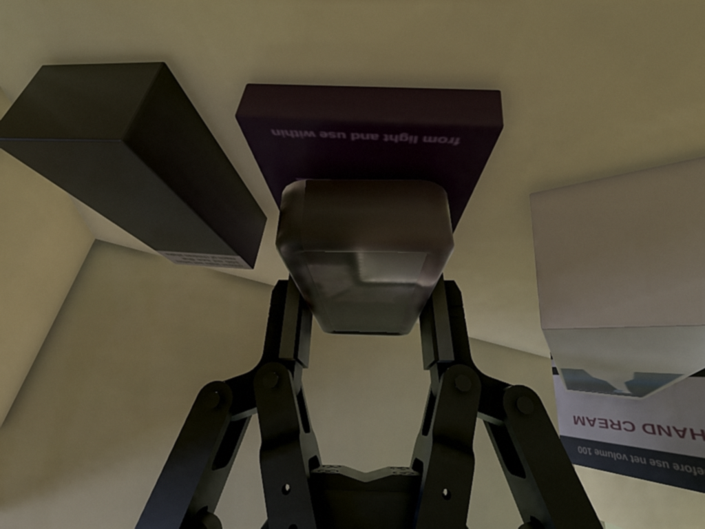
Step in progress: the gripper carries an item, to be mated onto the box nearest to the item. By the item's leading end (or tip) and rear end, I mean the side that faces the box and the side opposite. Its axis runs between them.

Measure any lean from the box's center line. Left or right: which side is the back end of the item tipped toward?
Right
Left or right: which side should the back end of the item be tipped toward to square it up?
Left
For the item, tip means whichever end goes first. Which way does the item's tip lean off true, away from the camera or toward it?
Away
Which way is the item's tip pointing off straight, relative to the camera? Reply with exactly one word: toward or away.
away
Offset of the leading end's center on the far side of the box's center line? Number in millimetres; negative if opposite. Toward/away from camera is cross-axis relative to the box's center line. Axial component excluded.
-6.5
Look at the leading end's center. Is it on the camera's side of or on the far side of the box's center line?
camera's side
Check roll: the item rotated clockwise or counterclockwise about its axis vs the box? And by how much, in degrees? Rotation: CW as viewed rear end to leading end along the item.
1.2° clockwise
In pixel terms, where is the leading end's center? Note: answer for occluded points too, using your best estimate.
(365,258)
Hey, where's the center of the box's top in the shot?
(366,253)
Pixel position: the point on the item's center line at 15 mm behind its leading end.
(365,293)
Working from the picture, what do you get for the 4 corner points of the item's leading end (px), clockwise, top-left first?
(281,175), (451,175), (406,299), (325,298)
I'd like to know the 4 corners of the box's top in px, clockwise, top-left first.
(226,114), (507,125), (420,306), (319,296)
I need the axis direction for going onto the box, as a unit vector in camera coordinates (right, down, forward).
[0.12, -0.91, 0.39]
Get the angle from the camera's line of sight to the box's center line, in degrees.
64.7
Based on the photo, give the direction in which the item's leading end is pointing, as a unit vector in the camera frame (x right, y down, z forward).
[0.03, -0.91, 0.42]
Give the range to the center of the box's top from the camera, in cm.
13.8 cm
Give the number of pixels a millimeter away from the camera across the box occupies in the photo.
1.0
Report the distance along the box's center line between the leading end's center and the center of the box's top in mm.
5.7 mm
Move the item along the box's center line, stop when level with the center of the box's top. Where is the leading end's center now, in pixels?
(367,246)
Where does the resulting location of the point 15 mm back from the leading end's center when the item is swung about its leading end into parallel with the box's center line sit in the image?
(361,293)
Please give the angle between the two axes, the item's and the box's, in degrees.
5.4
